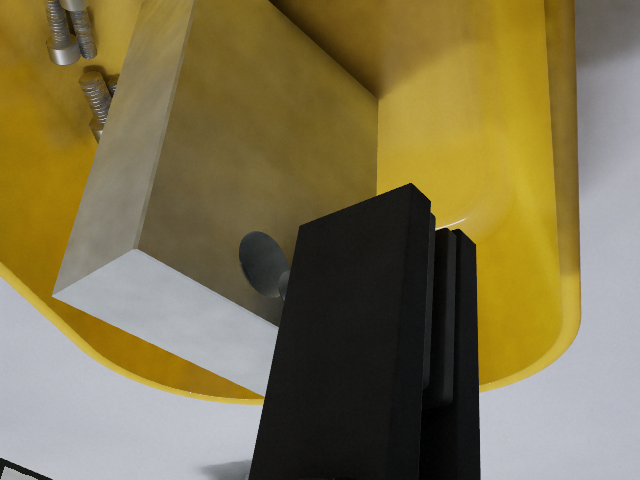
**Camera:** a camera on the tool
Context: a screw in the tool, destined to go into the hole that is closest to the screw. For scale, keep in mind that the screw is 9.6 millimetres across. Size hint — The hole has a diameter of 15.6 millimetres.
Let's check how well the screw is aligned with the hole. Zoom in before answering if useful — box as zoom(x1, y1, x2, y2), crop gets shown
zoom(160, 170, 400, 410)
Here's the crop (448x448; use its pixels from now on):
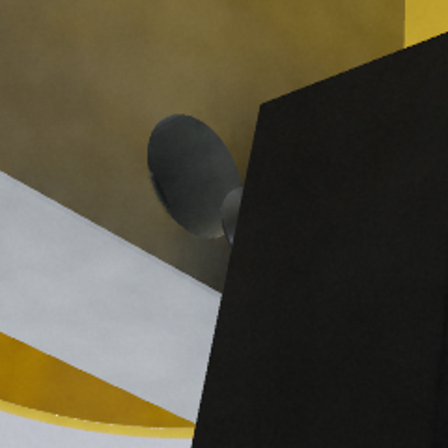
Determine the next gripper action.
Tilt the screw's rear end 4° closer to the camera, pivoting on its leading end. Move the screw 8.2 mm up in the image. Then guide it straight in.
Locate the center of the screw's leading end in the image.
[245, 229]
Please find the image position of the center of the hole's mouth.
[196, 175]
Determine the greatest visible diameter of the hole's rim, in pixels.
131
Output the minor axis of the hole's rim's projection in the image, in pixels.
84
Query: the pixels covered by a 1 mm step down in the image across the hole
8.4
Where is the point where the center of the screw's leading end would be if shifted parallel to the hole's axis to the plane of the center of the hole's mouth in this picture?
[230, 235]
